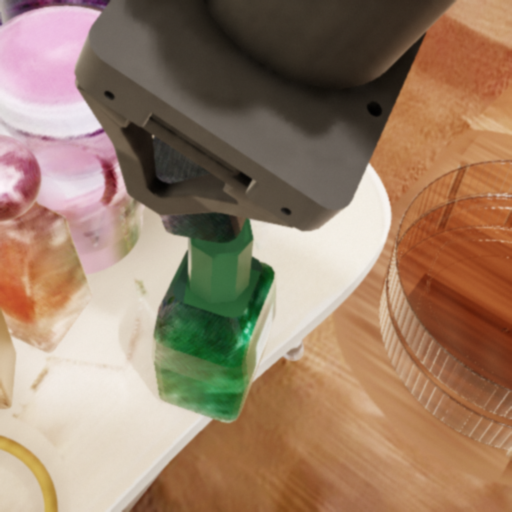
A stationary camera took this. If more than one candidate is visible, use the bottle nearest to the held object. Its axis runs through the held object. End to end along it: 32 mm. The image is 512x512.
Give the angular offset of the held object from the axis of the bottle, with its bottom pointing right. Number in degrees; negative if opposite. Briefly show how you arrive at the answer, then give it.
Bottom at [210, 204]
20 mm back along its center line: [198, 167]
If it were straight, that would be at [211, 165]
The difference has a component of 13.6 px left
At about 3.03 px/mm, that's 13.6 / 3.03 = 4.5 mm
Its top leans asin(4.5 / 20) = 13° that way, so its bottom points right
So: 13
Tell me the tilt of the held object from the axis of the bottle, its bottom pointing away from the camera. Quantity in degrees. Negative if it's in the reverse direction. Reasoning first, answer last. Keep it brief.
Bottom at [210, 204]
20 mm back along its center line: [198, 167]
If it were straight, that would be at [211, 165]
The difference has a component of 1.7 px closer to the camera
At about 2.26 px/mm, that's 1.7 / 2.26 = 0.8 mm
Its top leans asin(0.8 / 20) = 2° that way, so its bottom points farther from the camera
So: 2
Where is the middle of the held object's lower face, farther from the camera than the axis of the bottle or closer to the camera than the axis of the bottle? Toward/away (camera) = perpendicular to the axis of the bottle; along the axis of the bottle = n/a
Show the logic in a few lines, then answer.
Bottom at [210, 204], bottle at [220, 231]
Gap along the axis ≈ 9.4 mm
Pushed straight on, it lands at [209, 220]
Its miss has a component of 10.3 px farther from the camera
Scale that way ≈ 2.21 px/mm
Offset = 10.3 / 2.21 = 4.7 mm
So: Farther
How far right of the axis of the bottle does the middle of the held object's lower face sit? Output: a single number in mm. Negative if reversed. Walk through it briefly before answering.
Bottom at [210, 204], bottle at [220, 231]
Gap along the axis ≈ 9.4 mm
Pushed straight on, it lands at [209, 220]
Its miss has a component of 11.3 px left
Scale that way ≈ 2.8 px/mm
Offset = 11.3 / 2.8 = 4.0 mm
So: -4.0
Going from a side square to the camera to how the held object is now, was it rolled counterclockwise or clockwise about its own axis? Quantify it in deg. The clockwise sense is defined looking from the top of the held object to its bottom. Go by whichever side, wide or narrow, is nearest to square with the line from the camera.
34° clockwise
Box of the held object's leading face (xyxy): [157, 165, 262, 245]
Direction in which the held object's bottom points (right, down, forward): [0.16, 0.55, 0.82]
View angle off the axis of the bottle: 38°
